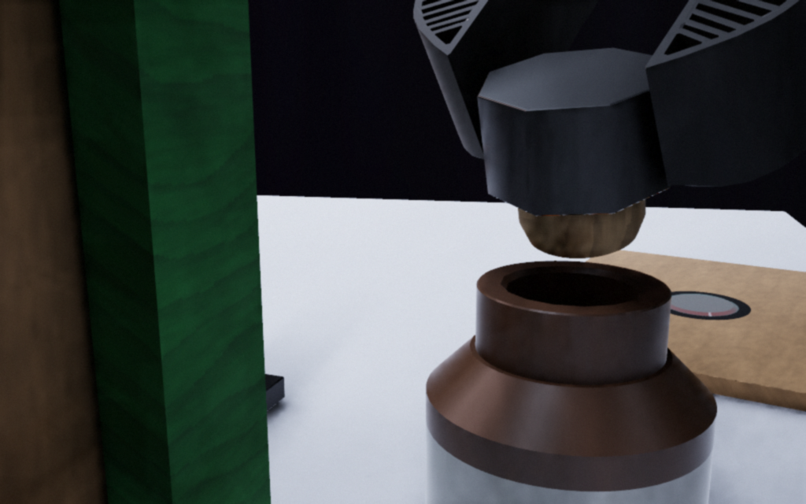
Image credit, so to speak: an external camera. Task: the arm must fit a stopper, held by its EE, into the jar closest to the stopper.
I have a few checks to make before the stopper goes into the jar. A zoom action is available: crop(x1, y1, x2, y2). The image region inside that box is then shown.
crop(410, 0, 790, 380)
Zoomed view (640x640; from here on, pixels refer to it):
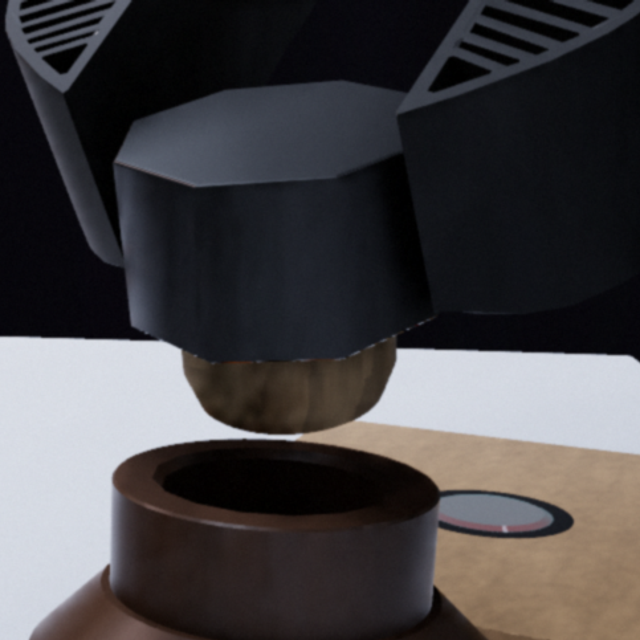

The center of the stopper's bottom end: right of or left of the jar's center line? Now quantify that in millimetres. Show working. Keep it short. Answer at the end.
Leading end at (290, 392), jar at (273, 478)
Gap along the axis ≈ 8.7 mm
Pushed straight in, it lands at (286, 471)
Its miss has a component of 12.6 px right
Scale that way ≈ 9.55 px/mm
Offset = 12.6 / 9.55 = 1.3 mm
Answer: 1.3 mm right

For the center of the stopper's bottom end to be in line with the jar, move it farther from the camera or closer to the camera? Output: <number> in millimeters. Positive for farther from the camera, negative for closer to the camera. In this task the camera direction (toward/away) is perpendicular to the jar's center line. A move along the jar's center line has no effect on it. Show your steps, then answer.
Leading end at (290, 392), jar at (273, 478)
Gap along the axis ≈ 8.7 mm
Pushed straight in, it lands at (286, 471)
Its miss has a component of 8.2 px farther from the camera
Scale that way ≈ 2.56 px/mm
Offset = 8.2 / 2.56 = 3.2 mm
Answer: -3.2

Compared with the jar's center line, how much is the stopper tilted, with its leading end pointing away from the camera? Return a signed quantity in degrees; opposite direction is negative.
15

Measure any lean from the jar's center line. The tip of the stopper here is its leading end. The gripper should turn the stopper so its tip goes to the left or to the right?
So the tip goes to the left.
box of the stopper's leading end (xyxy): [195, 350, 388, 439]
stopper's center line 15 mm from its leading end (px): (282, 261)
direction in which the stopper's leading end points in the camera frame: [0.15, 0.87, 0.46]
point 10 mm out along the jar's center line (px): (277, 386)
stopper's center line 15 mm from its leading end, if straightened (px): (297, 251)
